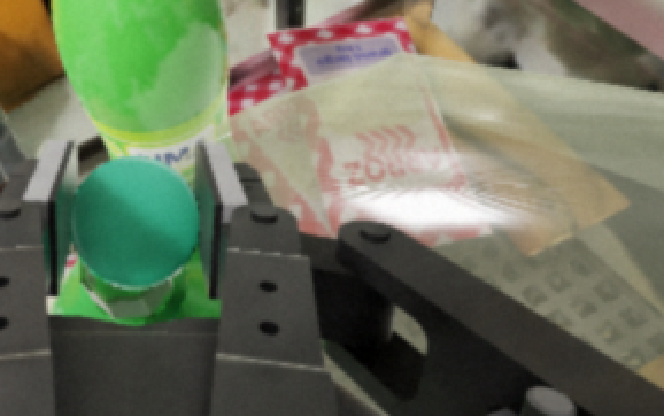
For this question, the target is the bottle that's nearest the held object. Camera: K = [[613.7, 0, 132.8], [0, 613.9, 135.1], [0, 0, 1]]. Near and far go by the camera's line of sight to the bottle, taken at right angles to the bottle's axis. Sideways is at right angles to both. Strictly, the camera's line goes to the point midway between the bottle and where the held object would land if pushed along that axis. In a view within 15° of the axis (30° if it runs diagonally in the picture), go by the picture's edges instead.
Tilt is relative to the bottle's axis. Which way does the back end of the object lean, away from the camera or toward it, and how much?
Toward the camera, 24 degrees.

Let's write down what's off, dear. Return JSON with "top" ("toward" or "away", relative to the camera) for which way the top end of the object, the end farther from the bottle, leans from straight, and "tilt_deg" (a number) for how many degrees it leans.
{"top": "toward", "tilt_deg": 24}

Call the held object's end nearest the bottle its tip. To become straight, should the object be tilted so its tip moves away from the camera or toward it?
It should be tilted so its tip moves toward the camera.

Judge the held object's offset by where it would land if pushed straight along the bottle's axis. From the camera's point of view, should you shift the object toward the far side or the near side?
The far side

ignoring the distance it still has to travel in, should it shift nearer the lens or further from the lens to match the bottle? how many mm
further from the lens, 3.0 mm

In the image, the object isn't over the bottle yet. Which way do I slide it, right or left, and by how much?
Left, 6.8 mm
